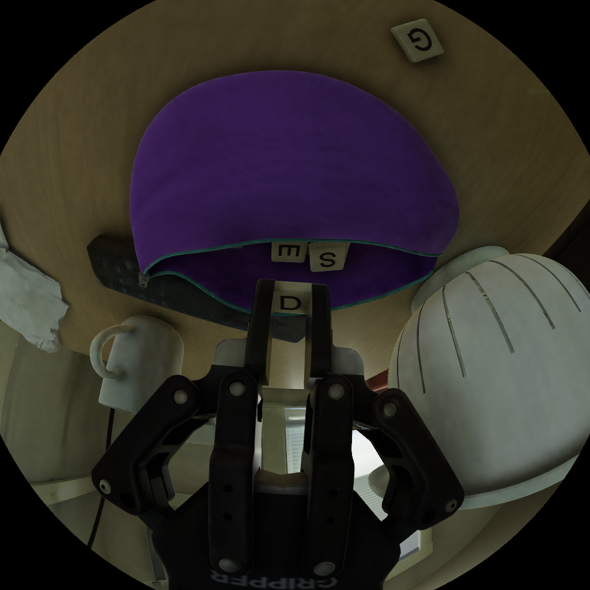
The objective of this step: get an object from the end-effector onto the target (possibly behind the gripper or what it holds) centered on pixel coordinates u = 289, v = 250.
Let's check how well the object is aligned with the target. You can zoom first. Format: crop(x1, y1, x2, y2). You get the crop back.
crop(210, 210, 350, 350)
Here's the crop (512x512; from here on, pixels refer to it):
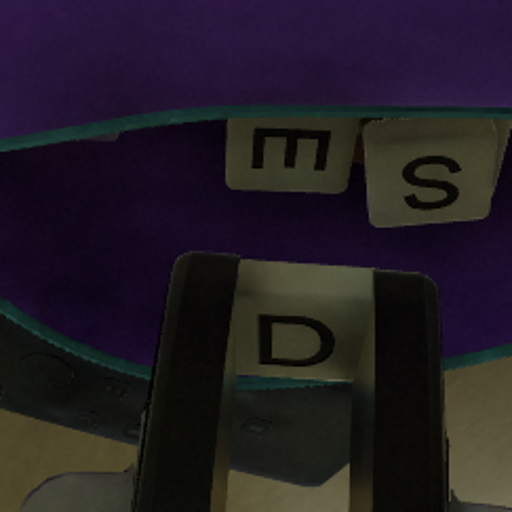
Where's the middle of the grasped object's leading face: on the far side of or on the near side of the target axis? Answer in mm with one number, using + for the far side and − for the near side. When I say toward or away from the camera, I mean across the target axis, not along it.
-2
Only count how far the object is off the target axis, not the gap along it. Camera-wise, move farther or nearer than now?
Farther
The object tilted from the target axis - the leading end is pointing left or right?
Right
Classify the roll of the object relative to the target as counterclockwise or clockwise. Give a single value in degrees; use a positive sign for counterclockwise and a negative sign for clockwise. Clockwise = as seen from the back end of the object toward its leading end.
2
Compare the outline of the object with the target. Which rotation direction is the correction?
Clockwise
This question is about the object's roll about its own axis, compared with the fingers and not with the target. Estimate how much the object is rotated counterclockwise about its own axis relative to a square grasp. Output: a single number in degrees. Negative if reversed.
1
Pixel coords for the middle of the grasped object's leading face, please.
(299, 308)
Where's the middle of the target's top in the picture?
(291, 149)
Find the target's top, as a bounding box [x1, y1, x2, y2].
[224, 96, 364, 196]
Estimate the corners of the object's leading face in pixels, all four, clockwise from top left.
(219, 255), (387, 266), (368, 354), (224, 344)
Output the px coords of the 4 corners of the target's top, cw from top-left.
(227, 96), (364, 102), (347, 196), (224, 192)
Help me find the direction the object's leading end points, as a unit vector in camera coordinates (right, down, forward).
[0.04, -0.82, 0.57]
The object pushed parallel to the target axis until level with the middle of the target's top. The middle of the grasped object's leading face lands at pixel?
(292, 141)
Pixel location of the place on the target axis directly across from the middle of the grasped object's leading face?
(298, 316)
